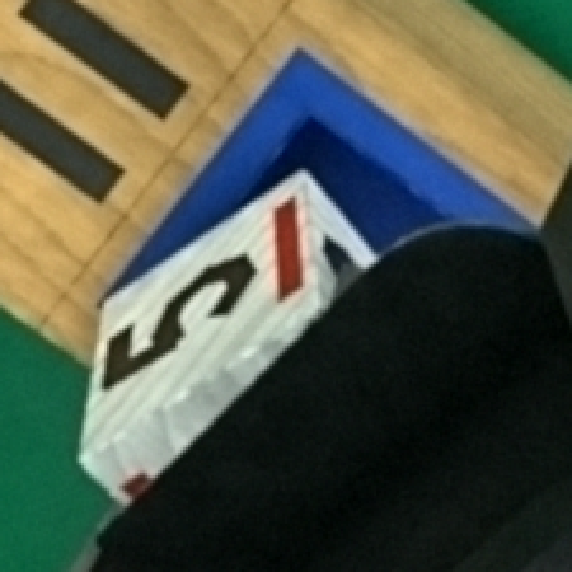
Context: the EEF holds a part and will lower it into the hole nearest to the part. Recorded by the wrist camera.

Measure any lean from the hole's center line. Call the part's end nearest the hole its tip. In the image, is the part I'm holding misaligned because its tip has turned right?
No

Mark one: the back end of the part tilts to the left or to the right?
right

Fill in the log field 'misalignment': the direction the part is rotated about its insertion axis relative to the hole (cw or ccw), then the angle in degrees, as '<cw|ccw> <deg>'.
cw 18

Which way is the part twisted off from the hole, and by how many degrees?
Clockwise, 18°

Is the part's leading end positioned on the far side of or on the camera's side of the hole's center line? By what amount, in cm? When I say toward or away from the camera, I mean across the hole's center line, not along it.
0.4 cm to the far side

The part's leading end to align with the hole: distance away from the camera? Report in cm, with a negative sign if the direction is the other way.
-0.4

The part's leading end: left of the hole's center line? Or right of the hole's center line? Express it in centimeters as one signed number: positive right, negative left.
-0.6

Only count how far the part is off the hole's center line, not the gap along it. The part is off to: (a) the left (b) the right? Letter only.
a

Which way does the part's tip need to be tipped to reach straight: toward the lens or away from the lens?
Away from the lens, by 4°.

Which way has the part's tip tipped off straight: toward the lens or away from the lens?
Toward the lens, by 4°.

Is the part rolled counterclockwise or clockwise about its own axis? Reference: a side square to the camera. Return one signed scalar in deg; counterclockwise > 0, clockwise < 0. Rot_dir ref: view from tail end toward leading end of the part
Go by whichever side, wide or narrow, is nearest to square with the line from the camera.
34
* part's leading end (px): (276, 321)
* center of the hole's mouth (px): (334, 284)
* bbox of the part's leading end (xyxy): [101, 167, 444, 458]
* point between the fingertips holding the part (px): (285, 403)
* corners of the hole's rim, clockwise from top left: (308, 111), (517, 267), (359, 442), (158, 300)
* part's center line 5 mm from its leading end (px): (277, 344)
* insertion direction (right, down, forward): [0.08, -0.33, 0.94]
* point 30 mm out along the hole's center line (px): (310, 405)
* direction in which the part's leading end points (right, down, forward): [-0.07, -0.44, 0.90]
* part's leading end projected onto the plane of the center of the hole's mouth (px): (282, 300)
